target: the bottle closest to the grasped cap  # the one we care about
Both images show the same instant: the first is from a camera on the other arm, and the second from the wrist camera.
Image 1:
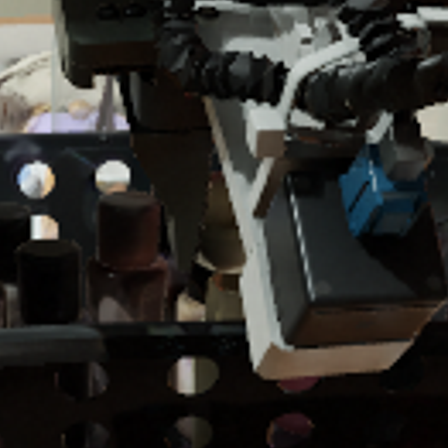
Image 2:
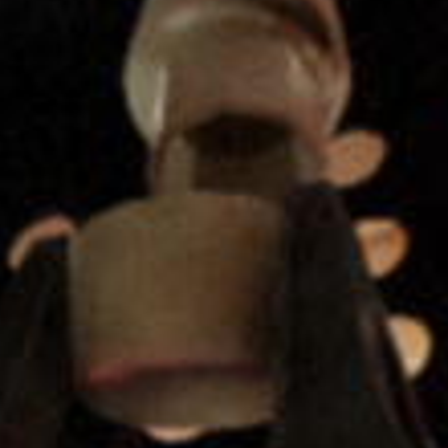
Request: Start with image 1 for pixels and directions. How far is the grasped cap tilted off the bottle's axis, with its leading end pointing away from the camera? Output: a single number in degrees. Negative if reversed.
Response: 24.5

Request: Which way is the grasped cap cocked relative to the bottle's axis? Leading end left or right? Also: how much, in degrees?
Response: left, 1.7 degrees

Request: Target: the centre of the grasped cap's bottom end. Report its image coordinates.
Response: [230, 243]

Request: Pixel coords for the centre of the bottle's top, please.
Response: [243, 281]

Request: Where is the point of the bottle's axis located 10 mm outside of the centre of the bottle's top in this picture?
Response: [246, 252]

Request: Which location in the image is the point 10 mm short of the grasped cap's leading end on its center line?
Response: [232, 221]

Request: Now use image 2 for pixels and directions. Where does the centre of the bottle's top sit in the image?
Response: [236, 175]

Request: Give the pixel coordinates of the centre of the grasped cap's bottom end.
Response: [188, 240]

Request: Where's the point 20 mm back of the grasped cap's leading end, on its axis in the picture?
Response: [197, 404]

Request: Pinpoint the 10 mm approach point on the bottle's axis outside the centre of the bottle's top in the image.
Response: [236, 226]

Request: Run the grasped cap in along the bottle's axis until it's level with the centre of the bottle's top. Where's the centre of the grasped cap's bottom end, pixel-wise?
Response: [191, 175]

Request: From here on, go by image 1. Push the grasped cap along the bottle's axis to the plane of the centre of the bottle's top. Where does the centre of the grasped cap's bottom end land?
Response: [226, 279]
